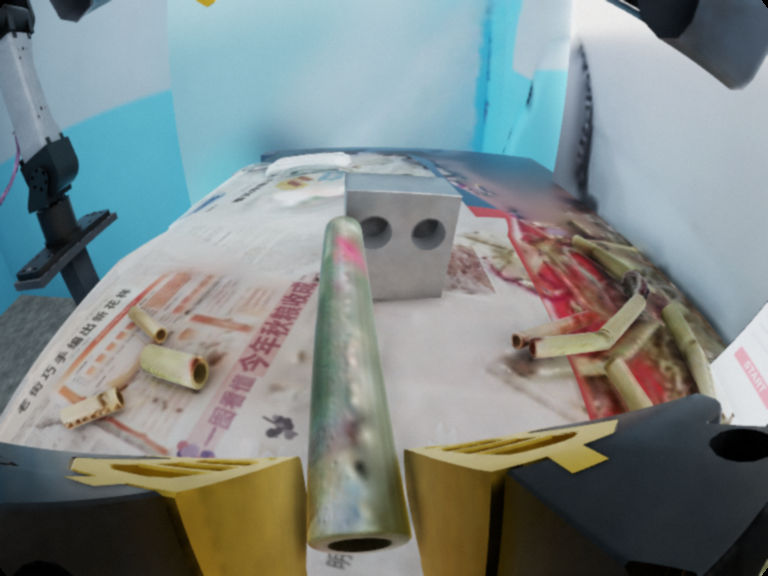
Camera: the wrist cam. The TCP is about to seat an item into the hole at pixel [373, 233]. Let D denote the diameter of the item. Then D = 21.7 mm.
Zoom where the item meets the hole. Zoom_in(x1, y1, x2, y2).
zoom_in(260, 110, 450, 300)
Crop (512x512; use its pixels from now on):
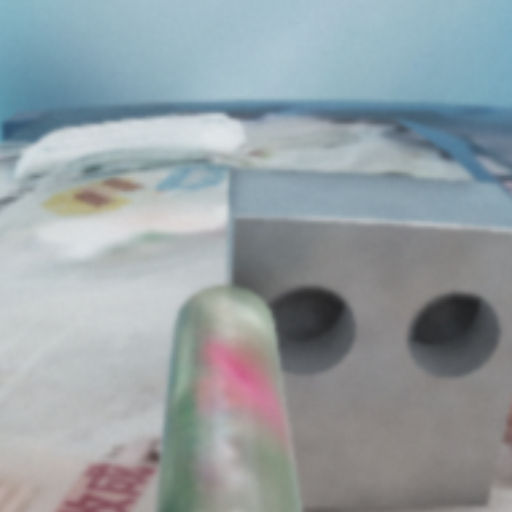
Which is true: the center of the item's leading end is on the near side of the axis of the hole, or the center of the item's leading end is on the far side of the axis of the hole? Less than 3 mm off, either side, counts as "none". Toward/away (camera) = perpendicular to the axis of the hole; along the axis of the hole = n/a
Near side
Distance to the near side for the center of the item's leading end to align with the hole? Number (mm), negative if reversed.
-11
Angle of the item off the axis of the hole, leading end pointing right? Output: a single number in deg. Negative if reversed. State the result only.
0
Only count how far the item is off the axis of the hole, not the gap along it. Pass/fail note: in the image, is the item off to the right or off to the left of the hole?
Off to the left
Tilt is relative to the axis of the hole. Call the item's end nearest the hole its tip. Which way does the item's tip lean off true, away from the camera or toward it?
Away
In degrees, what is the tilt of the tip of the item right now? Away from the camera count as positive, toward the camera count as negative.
+3°
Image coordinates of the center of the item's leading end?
(224, 330)
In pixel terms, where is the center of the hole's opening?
(306, 331)
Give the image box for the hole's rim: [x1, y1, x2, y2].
[257, 286, 356, 375]
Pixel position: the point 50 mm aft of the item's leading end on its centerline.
(226, 445)
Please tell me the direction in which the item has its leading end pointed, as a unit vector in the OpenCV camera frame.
[-0.12, -0.53, 0.84]
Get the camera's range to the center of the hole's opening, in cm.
21.2 cm
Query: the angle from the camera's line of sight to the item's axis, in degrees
22°
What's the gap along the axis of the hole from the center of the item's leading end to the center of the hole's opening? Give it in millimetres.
15 mm
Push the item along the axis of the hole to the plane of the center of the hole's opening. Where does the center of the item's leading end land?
(222, 302)
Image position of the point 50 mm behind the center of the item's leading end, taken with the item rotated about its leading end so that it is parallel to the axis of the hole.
(230, 457)
